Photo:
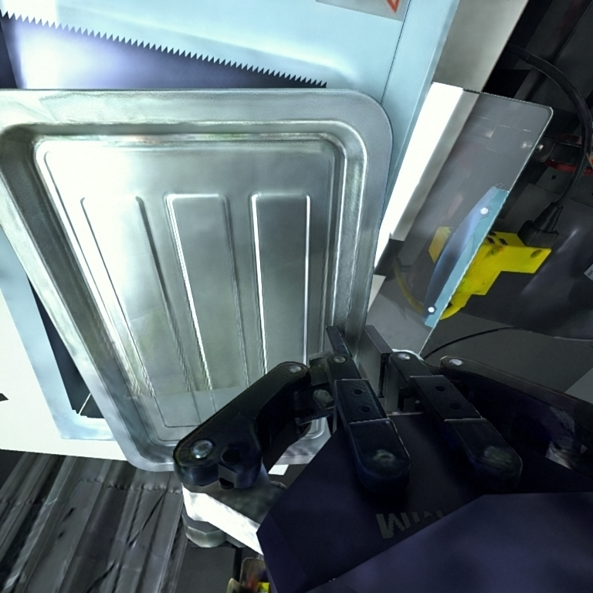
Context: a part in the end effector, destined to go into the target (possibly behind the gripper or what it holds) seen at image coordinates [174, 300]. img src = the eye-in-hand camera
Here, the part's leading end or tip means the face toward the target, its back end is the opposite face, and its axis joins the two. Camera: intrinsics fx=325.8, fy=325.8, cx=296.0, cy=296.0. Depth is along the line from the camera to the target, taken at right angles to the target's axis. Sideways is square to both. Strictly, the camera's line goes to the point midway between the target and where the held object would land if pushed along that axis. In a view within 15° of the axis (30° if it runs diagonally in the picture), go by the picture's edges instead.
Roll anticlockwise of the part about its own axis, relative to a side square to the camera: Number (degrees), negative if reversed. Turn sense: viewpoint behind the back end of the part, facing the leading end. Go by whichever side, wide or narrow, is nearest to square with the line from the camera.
+15
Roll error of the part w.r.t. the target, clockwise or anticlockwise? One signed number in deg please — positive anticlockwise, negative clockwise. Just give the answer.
+10
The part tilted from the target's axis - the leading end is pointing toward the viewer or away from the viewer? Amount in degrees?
1 deg away
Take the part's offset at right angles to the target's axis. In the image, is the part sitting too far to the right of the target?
Yes
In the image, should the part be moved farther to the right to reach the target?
No
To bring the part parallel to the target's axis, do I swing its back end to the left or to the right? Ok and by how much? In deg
0 deg
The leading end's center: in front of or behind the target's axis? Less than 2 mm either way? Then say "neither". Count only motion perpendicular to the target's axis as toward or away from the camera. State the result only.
Behind
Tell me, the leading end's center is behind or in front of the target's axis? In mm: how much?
10.3 mm behind
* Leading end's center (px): [222, 335]
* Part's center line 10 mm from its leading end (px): [219, 347]
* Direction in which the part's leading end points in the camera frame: [-0.06, -0.56, 0.82]
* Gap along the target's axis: 5.6 mm
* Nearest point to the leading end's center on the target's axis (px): [171, 306]
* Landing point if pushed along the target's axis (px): [223, 328]
